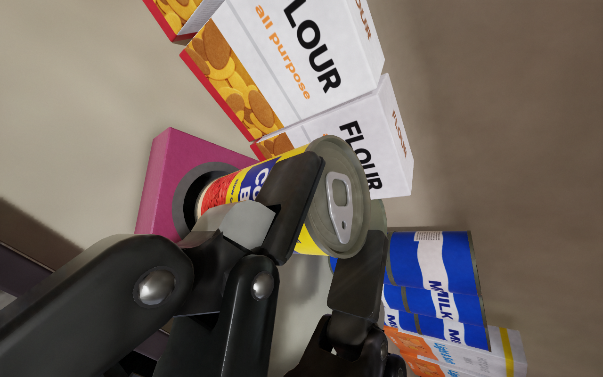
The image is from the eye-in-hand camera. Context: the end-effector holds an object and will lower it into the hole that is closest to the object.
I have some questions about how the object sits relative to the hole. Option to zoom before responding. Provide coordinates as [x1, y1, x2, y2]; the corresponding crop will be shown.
[80, 30, 390, 340]
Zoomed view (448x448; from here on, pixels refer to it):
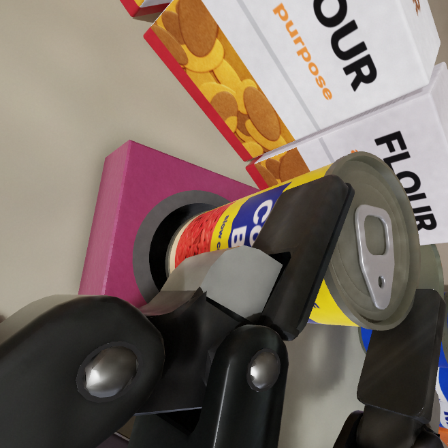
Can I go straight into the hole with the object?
Not yet. Swing the object's tail end 4° away from the camera, pivoting on its leading end. Shift the object 3.7 mm up in the image and 5.1 mm towards the camera. Then guide it straight in.
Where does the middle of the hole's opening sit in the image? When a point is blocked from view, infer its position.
[206, 257]
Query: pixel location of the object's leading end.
[220, 263]
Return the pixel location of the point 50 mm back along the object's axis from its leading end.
[287, 252]
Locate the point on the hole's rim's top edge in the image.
[200, 203]
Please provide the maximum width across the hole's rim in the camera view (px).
111 px
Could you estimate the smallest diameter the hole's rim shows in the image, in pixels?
100 px
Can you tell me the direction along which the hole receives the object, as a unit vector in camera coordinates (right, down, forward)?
[-0.79, 0.13, 0.60]
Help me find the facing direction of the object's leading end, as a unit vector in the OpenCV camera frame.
[-0.74, 0.15, 0.66]
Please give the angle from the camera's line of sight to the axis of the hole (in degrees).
32°
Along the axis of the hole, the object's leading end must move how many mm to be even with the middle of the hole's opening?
3.6 mm
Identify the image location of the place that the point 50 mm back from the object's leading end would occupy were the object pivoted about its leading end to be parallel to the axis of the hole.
[294, 254]
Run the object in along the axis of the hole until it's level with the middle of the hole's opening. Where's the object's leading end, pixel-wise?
[216, 263]
